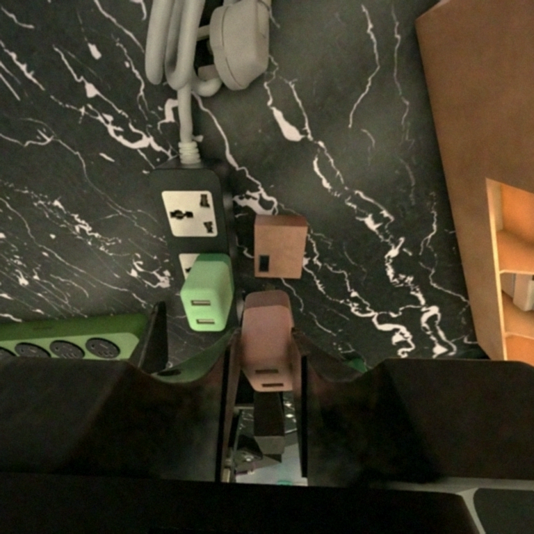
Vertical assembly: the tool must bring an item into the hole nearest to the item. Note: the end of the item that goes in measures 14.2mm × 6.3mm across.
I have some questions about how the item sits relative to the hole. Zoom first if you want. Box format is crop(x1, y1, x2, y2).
crop(220, 230, 350, 360)
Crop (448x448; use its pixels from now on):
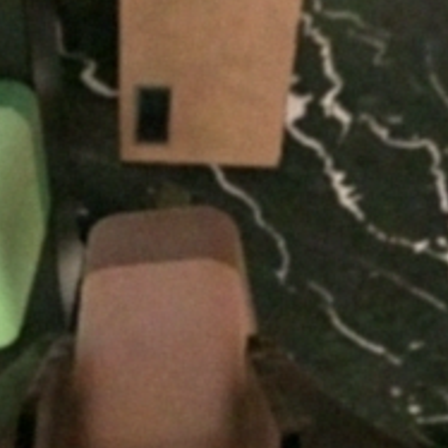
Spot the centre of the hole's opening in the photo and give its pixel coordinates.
(152, 116)
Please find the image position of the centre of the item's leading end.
(178, 210)
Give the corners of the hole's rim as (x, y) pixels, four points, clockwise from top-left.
(136, 88), (169, 89), (167, 143), (135, 141)
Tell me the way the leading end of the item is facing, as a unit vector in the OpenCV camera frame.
[0.03, -0.68, 0.73]
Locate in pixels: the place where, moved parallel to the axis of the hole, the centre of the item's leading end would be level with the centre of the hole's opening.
(180, 116)
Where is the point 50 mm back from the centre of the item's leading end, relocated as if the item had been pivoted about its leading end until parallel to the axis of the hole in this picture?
(175, 420)
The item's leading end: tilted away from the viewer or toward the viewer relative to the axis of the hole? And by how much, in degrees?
Toward, 8°
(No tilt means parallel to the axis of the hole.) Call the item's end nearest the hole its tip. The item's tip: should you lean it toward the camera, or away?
away
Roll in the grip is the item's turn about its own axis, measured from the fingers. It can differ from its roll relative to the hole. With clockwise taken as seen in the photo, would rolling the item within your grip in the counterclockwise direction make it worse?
Yes
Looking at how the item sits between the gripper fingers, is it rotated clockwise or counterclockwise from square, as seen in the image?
Counterclockwise
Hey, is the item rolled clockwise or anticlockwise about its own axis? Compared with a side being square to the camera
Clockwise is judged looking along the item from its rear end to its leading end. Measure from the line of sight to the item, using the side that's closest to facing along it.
Anticlockwise
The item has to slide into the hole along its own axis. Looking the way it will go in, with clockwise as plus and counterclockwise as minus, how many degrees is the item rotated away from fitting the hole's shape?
-12°
